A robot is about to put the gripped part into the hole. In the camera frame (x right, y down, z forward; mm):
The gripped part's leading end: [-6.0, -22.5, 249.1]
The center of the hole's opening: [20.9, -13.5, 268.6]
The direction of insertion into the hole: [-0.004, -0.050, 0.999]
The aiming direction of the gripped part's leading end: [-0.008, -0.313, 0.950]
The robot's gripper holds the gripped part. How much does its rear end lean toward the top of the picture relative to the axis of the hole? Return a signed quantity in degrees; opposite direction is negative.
-15
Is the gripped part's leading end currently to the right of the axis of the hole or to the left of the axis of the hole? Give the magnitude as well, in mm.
Left, 27.0 mm
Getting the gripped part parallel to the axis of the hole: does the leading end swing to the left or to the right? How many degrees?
0°
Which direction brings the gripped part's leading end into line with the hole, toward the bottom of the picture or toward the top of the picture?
Down
